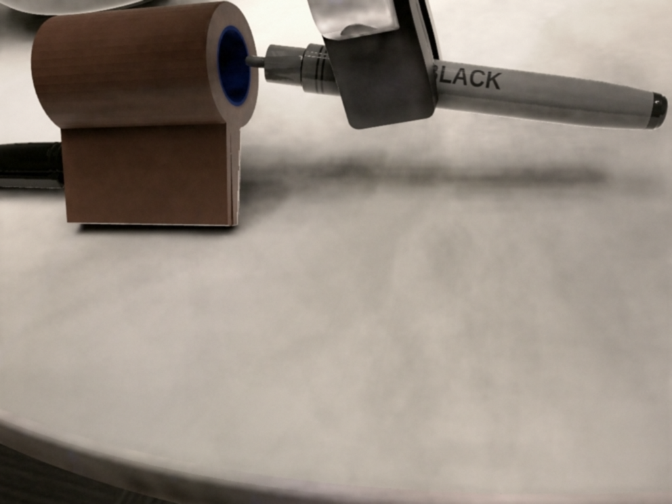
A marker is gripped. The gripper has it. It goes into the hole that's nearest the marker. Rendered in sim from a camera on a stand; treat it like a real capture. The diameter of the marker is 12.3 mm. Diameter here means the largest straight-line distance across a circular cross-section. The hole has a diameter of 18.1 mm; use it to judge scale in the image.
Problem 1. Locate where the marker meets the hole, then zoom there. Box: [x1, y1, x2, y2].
[200, 0, 390, 190]
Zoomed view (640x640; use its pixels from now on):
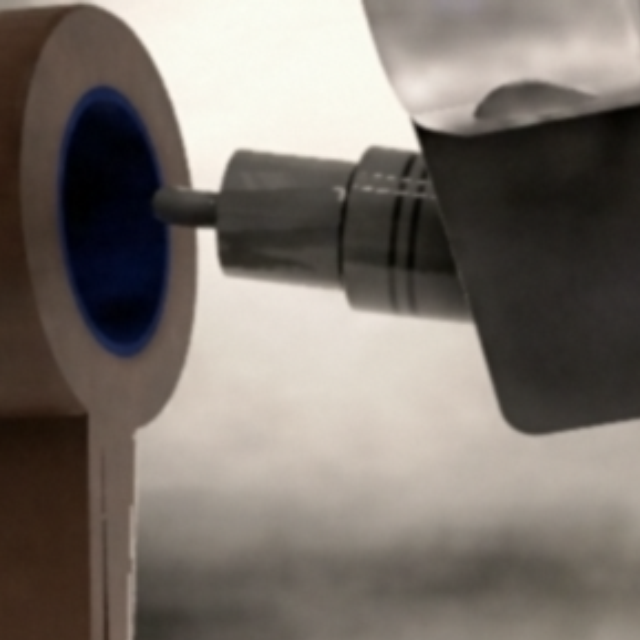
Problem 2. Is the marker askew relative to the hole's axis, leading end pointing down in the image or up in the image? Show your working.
Leading end at (152, 203)
20 mm back along its center line: (406, 235)
If it were straight, that would be at (401, 188)
The difference has a component of 47.1 px down in the image
At about 13.92 px/mm, that's 47.1 / 13.92 = 3.4 mm
Its tail end leans asin(3.4 / 20) = 10° that way, so its leading end points up in the image
Answer: Up
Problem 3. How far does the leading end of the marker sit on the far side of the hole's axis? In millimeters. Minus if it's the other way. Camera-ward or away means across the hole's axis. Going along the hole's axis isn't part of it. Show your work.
Leading end at (152, 203), hole at (116, 223)
Gap along the axis ≈ 1.9 mm
Pushed straight in, it lands at (129, 204)
Its miss has a component of 14.8 px away from the camera
Scale that way ≈ 5.49 px/mm
Offset = 14.8 / 5.49 = 2.7 mm
Answer: 2.7
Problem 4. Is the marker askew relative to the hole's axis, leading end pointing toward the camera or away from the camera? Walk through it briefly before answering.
If it were straight, the marker would be seen about 66° from end-on
It's seen about 71° from end-on
Its tail end leans 71 - 66 = 5° away from the camera, so its leading end points toward the camera
Answer: Toward
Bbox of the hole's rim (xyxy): [62, 98, 166, 345]
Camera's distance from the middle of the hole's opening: 18.3 cm
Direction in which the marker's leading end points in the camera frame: [-0.97, -0.16, 0.16]
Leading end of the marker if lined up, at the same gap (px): (139, 222)
